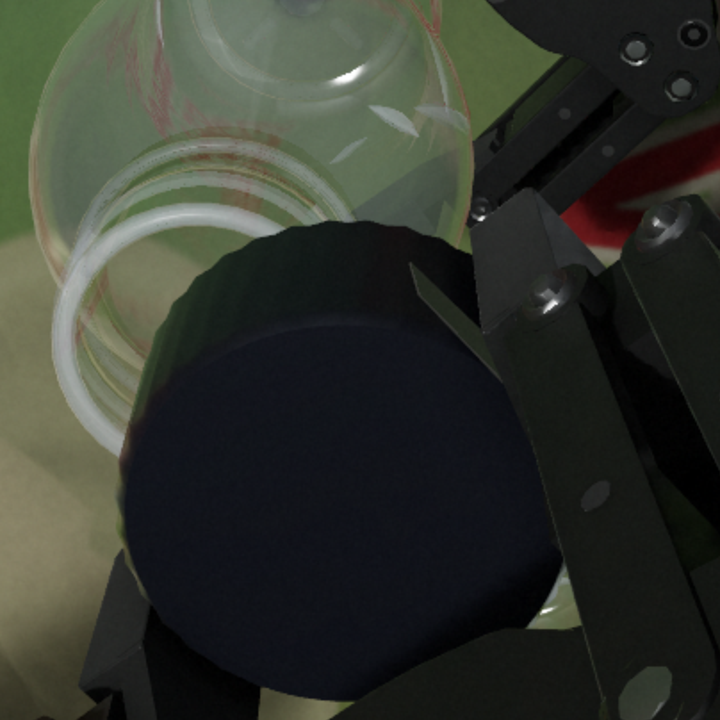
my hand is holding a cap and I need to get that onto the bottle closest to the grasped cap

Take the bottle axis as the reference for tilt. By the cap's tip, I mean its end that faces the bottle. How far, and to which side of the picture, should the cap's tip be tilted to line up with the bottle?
2° to the right
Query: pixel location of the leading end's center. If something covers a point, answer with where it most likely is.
(350, 410)
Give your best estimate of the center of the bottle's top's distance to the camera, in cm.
18.1 cm
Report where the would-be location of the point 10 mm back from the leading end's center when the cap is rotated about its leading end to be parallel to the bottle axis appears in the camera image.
(346, 460)
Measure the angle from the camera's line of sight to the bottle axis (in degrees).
25
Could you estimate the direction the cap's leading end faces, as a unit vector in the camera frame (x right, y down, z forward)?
[0.02, -0.34, 0.94]
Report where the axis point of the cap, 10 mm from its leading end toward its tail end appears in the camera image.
(348, 470)
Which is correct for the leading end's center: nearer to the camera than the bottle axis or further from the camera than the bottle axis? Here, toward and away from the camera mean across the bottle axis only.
nearer
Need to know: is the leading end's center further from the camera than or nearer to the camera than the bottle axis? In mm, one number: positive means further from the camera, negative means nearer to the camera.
-7.1
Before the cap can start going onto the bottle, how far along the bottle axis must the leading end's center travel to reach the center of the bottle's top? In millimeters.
22.2 mm
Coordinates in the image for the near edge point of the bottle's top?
(224, 210)
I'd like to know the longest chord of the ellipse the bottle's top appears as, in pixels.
303
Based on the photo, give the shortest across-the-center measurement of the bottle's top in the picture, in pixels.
274
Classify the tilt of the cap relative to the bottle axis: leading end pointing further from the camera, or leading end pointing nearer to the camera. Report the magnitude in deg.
5° nearer
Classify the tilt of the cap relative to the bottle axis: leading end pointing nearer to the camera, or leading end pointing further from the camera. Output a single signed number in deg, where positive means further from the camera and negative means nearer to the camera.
-5
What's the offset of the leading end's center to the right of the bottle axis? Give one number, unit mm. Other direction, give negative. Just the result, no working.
16.2
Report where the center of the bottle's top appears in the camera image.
(200, 351)
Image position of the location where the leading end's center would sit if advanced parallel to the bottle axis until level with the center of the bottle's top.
(356, 318)
